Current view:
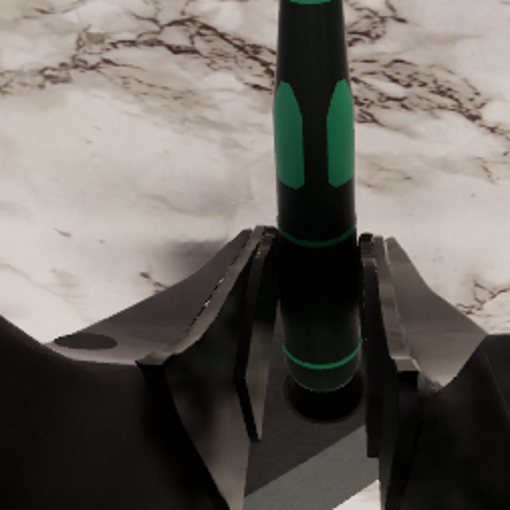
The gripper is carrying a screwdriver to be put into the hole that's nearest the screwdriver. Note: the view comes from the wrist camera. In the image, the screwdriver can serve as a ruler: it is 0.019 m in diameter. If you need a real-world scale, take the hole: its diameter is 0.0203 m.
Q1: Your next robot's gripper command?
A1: Swing the screwdriver's back end 3° nearer to the camera, pivoting on its leading end. Move the screwdriver 2 mm further from the camera. Then push it straight in.
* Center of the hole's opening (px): (325, 388)
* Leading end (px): (322, 368)
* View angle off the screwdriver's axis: 39°
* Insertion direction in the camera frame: [-0.01, 0.82, 0.57]
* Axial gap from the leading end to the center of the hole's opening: 12 mm
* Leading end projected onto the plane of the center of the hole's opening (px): (324, 394)
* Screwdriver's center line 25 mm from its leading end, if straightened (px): (318, 303)
